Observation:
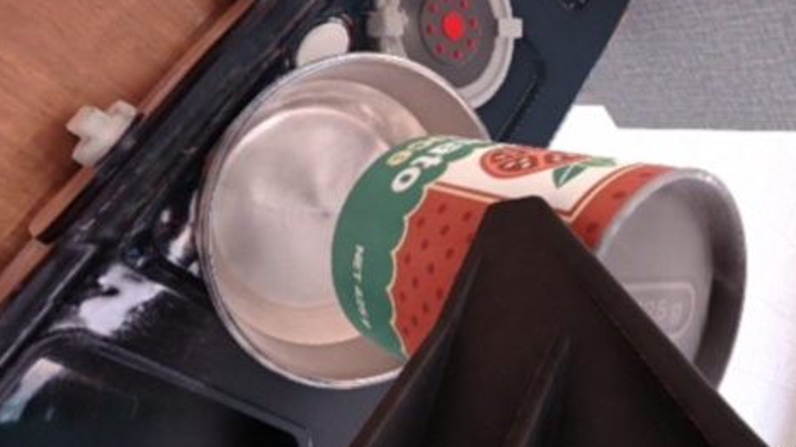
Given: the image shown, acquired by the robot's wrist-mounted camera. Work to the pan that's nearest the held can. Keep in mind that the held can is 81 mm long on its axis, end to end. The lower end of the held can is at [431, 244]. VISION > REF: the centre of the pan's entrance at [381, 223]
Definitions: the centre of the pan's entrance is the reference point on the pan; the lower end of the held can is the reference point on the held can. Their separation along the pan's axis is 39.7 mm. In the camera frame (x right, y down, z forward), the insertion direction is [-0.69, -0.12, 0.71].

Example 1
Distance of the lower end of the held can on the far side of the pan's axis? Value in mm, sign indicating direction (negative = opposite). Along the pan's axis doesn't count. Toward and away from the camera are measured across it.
-6.9
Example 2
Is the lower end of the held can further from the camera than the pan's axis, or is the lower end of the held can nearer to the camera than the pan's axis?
nearer
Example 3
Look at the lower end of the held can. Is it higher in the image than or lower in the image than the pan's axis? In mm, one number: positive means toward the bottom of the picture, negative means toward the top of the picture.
2.6
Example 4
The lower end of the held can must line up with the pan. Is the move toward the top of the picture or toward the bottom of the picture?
up
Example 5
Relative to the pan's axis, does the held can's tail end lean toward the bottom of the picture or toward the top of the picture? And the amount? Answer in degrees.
down, 3 degrees
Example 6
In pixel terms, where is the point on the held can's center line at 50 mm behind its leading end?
[555, 289]
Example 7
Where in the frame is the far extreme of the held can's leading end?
[505, 262]
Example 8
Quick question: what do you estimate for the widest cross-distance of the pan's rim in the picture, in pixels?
323 px
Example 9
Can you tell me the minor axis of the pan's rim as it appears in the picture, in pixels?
283 px
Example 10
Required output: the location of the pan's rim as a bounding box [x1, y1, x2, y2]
[211, 60, 499, 379]
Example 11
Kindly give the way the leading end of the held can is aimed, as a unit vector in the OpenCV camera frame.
[-0.68, -0.18, 0.71]
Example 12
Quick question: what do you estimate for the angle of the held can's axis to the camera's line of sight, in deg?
39 degrees
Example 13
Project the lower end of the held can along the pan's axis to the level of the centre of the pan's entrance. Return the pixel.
[363, 226]
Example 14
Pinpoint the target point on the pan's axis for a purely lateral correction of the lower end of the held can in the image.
[450, 240]
